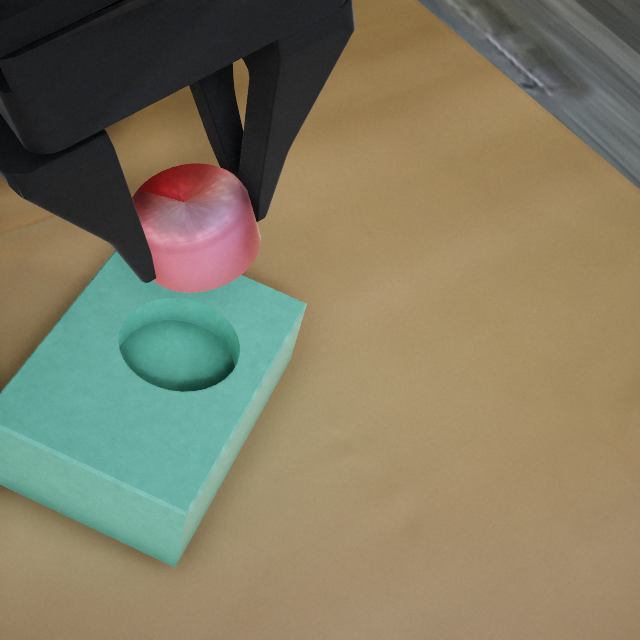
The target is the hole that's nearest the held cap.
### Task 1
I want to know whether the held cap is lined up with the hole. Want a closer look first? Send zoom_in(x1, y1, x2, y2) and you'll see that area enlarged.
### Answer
zoom_in(60, 180, 330, 450)
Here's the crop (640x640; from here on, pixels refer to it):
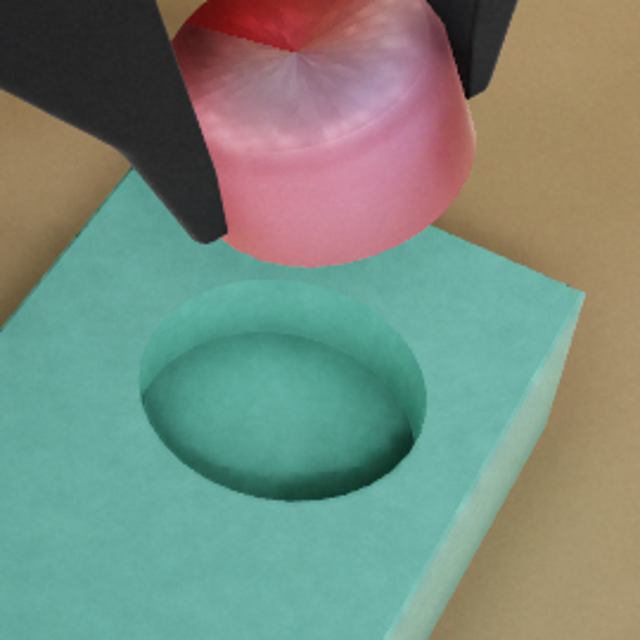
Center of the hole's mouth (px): (284, 386)
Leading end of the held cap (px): (334, 159)
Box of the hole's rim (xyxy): [139, 279, 426, 500]
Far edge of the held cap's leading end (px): (349, 56)
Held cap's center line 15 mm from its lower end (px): (301, 65)
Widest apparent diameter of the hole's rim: 289 px
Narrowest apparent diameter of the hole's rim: 218 px
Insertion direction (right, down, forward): [-0.21, 0.64, 0.74]
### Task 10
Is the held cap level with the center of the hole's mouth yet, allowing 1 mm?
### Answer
No
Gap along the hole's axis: 28.5 mm
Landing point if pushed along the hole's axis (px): (307, 320)
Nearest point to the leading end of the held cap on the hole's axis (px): (310, 225)
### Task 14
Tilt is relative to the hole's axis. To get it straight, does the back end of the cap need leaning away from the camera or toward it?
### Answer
Away from the camera
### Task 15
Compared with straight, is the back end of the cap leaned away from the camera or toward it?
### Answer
Toward the camera
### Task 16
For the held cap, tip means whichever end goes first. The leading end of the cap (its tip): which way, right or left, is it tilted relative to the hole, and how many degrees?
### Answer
Right, 20.2°
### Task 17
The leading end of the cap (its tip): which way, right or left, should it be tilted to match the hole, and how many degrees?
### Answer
Left, 20.2°
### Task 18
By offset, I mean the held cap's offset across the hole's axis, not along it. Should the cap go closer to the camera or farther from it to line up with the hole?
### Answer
Closer
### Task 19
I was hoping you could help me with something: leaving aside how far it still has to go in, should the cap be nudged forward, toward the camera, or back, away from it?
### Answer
forward
